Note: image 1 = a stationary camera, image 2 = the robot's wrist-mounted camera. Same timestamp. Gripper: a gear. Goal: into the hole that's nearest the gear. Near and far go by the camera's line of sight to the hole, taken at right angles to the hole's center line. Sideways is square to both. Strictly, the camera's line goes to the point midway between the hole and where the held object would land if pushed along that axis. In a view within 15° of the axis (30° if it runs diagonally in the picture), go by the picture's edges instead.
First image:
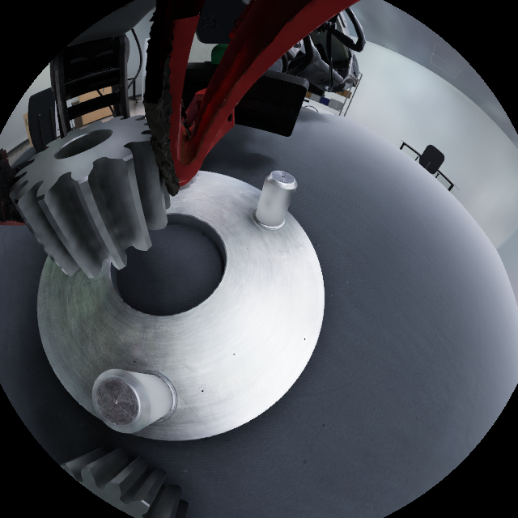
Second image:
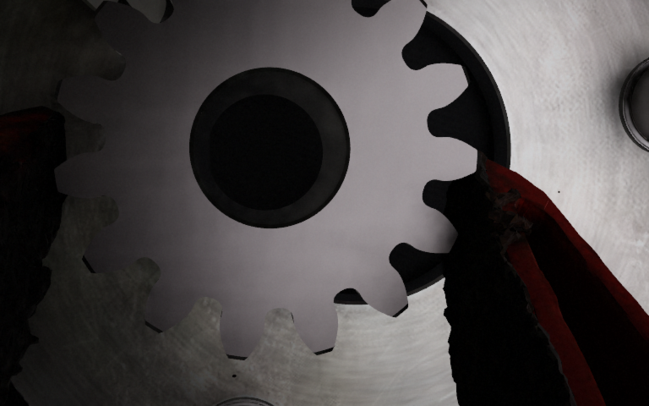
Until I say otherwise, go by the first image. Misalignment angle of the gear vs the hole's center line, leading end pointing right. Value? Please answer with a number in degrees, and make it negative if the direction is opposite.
-0.9
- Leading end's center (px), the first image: [106, 218]
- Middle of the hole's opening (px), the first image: [165, 255]
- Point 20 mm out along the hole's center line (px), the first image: [156, 220]
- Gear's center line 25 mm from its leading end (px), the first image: [83, 143]
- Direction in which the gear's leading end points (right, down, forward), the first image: [-0.22, 0.58, 0.79]
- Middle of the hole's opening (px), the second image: [359, 151]
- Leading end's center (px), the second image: [265, 152]
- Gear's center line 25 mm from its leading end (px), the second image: [270, 148]
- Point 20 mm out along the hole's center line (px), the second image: [377, 148]
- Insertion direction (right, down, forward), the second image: [-0.08, -0.05, 1.00]
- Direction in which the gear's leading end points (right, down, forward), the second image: [-0.10, -0.05, 0.99]
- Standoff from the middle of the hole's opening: 26.9 mm
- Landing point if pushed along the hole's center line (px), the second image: [264, 154]
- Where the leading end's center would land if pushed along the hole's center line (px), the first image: [130, 266]
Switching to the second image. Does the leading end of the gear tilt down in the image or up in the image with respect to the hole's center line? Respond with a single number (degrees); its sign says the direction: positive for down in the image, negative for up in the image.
+0.2
